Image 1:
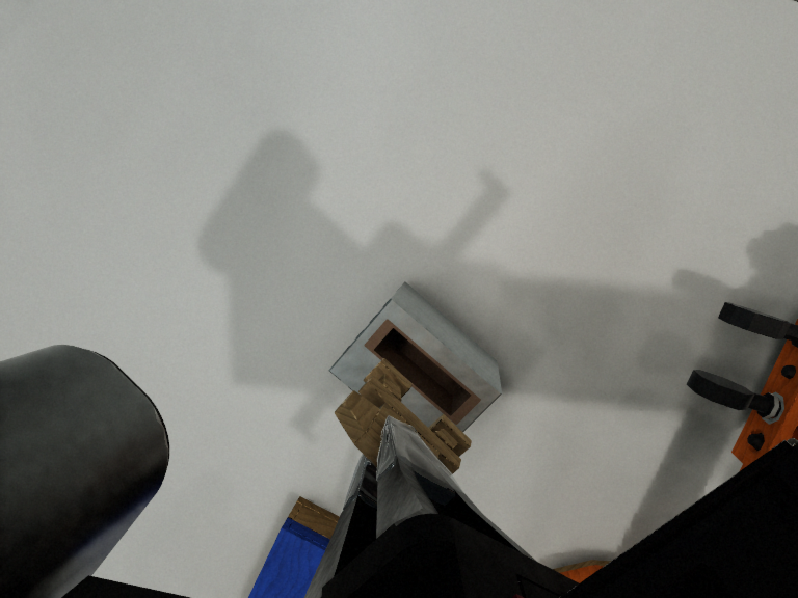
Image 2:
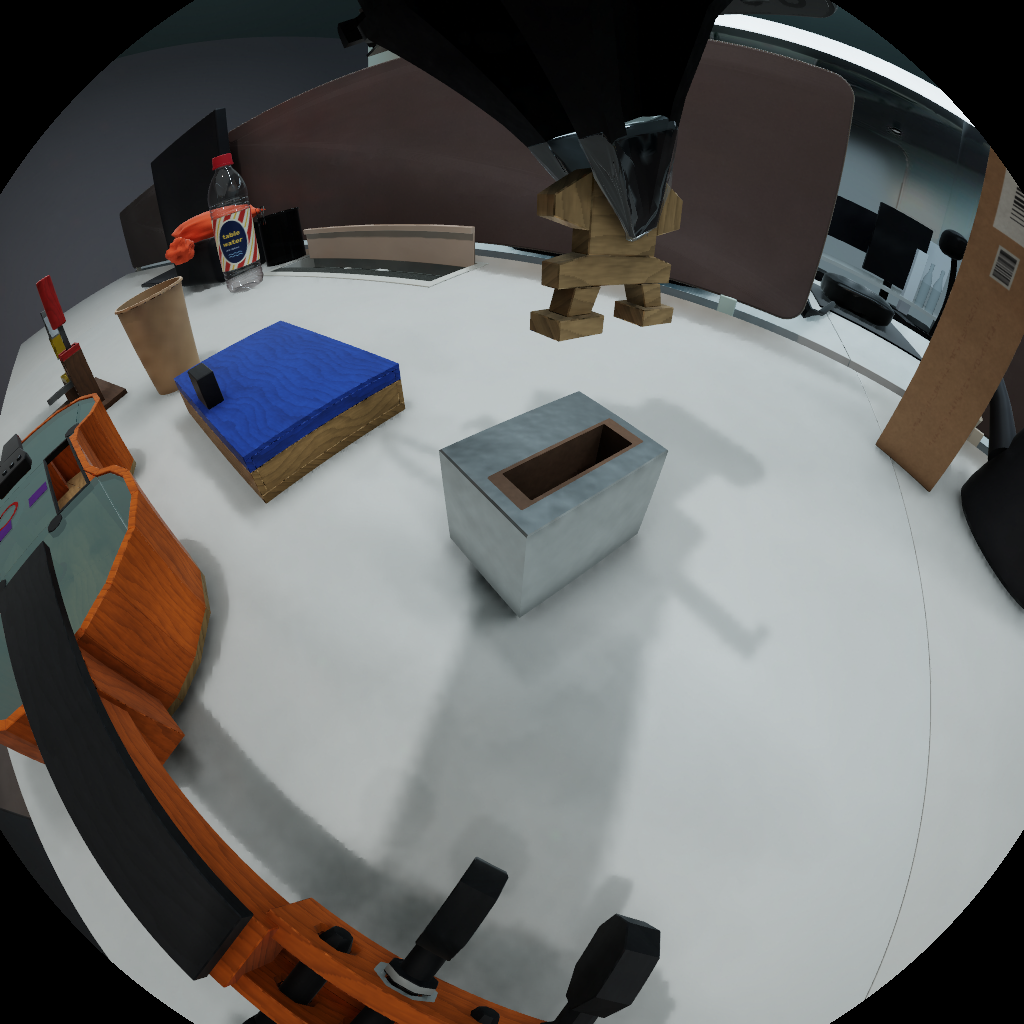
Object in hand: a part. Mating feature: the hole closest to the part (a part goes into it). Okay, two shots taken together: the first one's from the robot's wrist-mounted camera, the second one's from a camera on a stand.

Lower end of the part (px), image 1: (418, 407)
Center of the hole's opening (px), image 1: (422, 372)
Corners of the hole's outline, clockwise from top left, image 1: (393, 327), (471, 395), (450, 416), (373, 349)
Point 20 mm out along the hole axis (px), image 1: (417, 387)
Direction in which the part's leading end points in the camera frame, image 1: [0.24, -0.23, 0.94]
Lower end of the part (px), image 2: (608, 324)
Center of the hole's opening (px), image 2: (572, 457)
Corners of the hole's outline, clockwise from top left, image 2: (501, 473), (603, 423), (632, 443), (531, 500)
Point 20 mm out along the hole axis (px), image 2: (579, 410)
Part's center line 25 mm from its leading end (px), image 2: (617, 235)
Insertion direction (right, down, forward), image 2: [-0.03, 0.67, 0.74]
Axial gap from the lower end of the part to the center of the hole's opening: 52 mm
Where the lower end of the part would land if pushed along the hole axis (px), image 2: (583, 466)
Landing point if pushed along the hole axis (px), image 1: (429, 364)

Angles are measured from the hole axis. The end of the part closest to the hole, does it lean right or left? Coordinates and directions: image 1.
It leans right.

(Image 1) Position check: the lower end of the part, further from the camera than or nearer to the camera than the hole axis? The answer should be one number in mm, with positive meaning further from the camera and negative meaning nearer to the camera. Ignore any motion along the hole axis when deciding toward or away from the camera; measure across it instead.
-5

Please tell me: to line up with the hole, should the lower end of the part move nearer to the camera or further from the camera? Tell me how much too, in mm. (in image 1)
Further, 5 mm

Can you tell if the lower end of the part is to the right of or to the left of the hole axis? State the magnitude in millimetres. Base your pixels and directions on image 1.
Right, 3 mm

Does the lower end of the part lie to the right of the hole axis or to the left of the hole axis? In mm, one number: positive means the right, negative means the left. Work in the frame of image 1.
3

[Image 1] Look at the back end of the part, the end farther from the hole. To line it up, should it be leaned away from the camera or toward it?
Toward it

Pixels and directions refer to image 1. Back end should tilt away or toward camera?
toward

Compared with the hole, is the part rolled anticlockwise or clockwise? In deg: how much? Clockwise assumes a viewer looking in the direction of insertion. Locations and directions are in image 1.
Clockwise, 2°

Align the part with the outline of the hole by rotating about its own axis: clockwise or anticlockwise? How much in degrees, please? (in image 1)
Anticlockwise, 2°

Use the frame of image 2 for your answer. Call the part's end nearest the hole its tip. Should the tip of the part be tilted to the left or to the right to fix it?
The tip should be tilted to the left.

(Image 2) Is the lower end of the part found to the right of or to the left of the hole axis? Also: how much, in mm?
Right, 4 mm

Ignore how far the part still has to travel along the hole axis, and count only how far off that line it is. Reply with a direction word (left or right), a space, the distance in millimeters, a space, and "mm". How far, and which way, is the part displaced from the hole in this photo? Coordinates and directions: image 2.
right 4 mm
